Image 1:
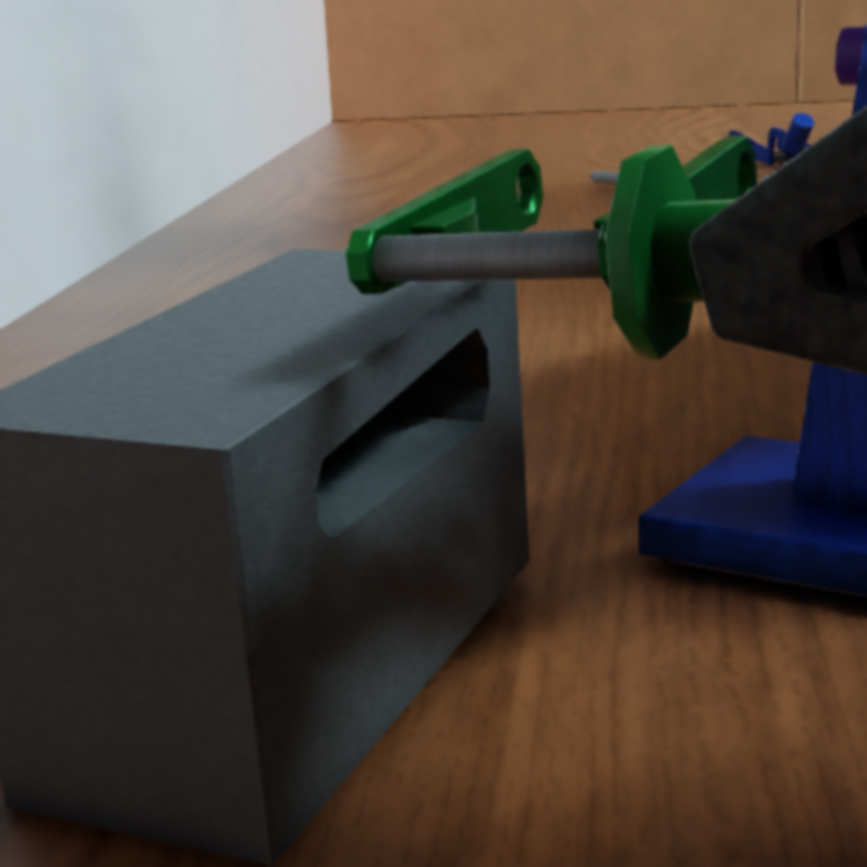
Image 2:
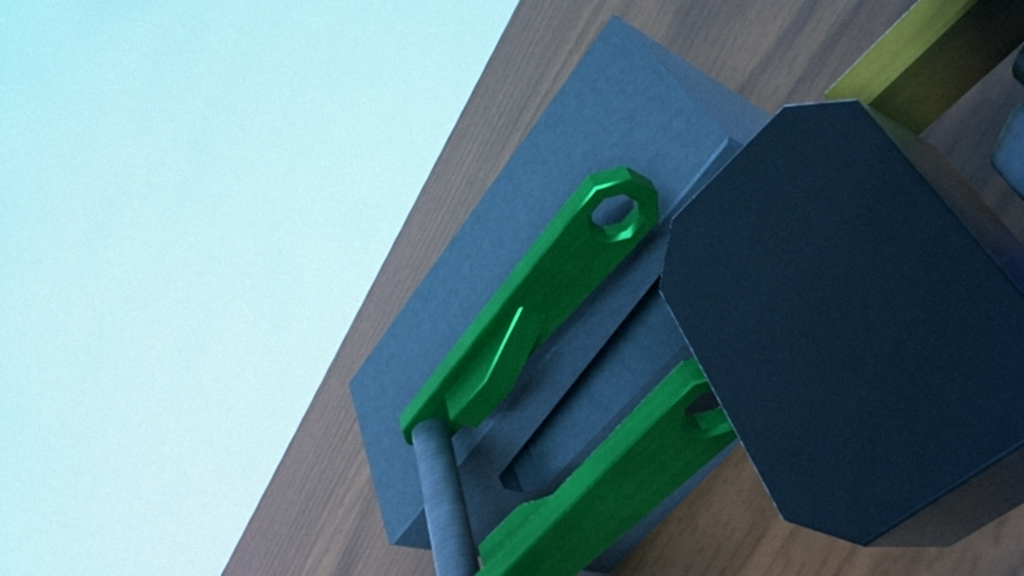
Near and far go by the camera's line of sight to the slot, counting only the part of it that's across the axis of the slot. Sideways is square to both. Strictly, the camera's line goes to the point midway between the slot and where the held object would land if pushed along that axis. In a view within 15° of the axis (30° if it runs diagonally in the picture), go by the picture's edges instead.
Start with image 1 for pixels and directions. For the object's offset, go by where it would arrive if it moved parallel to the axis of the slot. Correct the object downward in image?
Yes
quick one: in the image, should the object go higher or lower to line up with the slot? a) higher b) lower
b
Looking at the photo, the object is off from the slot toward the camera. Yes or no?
Yes
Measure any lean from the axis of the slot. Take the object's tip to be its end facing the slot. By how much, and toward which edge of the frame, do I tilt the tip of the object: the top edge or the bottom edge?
3° toward the top edge
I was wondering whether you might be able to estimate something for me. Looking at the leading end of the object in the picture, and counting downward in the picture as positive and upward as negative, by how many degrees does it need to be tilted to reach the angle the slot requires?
-3°
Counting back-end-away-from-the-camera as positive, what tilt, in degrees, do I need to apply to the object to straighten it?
4 degrees
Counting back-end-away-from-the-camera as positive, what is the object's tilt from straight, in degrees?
-4 degrees
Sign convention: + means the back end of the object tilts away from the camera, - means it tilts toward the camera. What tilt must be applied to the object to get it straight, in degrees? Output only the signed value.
+4
